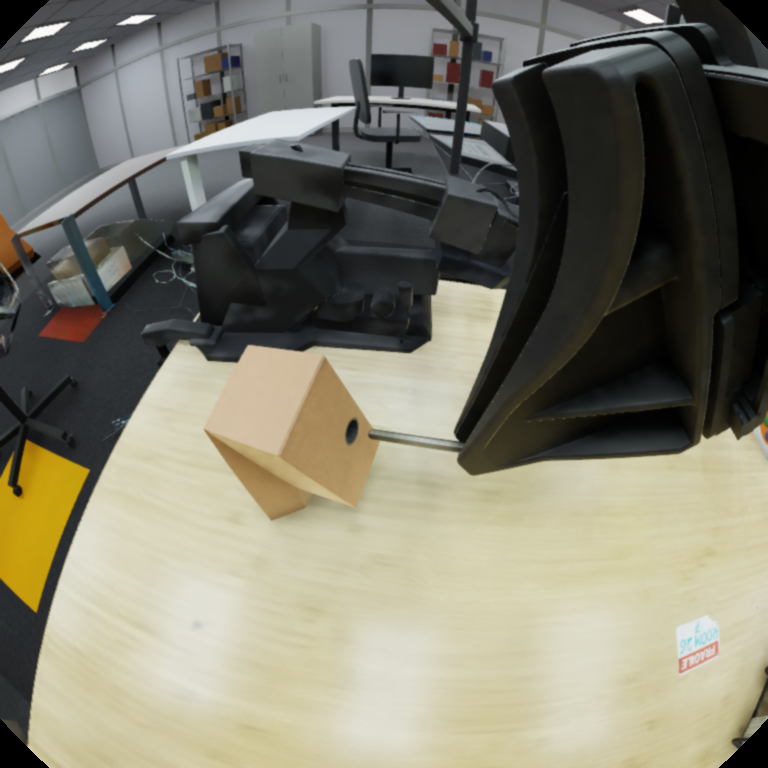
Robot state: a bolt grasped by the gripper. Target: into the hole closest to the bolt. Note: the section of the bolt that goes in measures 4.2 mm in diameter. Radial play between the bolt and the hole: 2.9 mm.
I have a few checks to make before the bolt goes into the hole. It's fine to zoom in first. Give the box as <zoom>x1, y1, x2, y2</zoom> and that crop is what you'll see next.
<zoom>310, 370, 450, 510</zoom>
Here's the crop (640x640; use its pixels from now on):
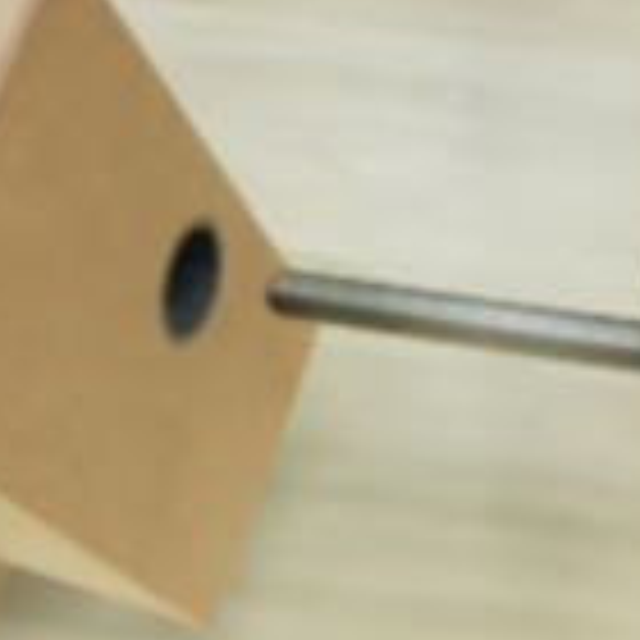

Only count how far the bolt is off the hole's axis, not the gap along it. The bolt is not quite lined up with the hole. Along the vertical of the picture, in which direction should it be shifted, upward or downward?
Downward

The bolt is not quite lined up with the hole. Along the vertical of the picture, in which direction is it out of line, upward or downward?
Upward

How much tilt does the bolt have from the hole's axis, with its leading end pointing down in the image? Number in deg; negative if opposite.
+3

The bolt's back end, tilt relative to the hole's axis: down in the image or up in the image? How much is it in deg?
up, 3°

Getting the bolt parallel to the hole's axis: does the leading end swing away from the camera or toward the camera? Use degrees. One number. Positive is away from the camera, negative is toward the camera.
-3
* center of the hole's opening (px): [192, 281]
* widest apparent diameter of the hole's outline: 112 px
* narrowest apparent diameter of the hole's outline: 48 px
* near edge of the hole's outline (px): [168, 275]
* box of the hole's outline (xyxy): [165, 226, 218, 335]
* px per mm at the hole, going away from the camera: 4.7
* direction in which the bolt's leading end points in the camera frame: [-0.91, -0.08, 0.41]
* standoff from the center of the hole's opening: 0.8 cm
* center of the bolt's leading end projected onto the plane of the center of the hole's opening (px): [193, 272]
